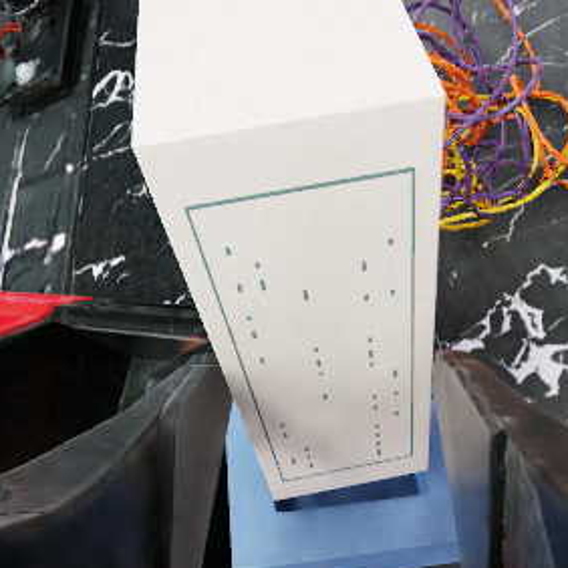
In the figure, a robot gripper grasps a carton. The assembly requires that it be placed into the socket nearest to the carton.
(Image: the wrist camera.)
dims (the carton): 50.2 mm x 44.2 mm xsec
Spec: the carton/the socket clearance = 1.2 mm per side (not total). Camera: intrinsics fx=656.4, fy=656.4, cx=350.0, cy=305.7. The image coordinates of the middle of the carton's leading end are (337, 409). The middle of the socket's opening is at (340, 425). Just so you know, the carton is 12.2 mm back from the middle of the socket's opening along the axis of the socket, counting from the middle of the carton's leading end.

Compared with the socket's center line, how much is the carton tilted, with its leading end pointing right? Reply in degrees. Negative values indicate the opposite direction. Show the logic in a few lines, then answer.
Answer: Leading end at (337, 409)
50 mm back along its center line: (319, 307)
If it were straight, that would be at (349, 303)
The difference has a component of 29.1 px left
At about 4.05 px/mm, that's 29.1 / 4.05 = 7.2 mm
Its tail end leans asin(7.2 / 50) = 8° that way, so its leading end points right
Answer: 8

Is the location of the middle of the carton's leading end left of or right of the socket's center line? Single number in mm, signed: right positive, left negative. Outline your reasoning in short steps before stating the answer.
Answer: Leading end at (337, 409), socket at (340, 425)
Gap along the axis ≈ 12.2 mm
Pushed straight in, it lands at (334, 429)
Its miss has a component of 5.3 px left
Scale that way ≈ 3.12 px/mm
Offset = 5.3 / 3.12 = 1.7 mm
Answer: -1.7

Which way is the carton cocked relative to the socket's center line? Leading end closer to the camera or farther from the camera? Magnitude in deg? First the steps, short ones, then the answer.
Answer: Leading end at (337, 409)
50 mm back along its center line: (319, 307)
If it were straight, that would be at (349, 303)
The difference has a component of 6.4 px closer to the camera
At about 3.08 px/mm, that's 6.4 / 3.08 = 2.1 mm
Its tail end leans asin(2.1 / 50) = 2° that way, so its leading end points farther from the camera
Answer: farther, 2°

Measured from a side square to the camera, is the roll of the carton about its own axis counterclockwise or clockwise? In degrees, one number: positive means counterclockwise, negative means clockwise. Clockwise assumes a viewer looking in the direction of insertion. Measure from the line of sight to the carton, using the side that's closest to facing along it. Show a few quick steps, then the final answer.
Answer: Across its leading end, its midline runs from (265, 423) to (407, 396)
Square to the camera, that would run from (265, 422) to (408, 397)
So it's rolled about 1° counterclockwise
Answer: 1

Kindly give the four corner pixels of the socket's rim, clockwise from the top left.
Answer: (261, 365), (394, 353), (430, 493), (275, 513)

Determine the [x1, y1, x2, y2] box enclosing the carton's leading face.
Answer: [258, 332, 428, 501]
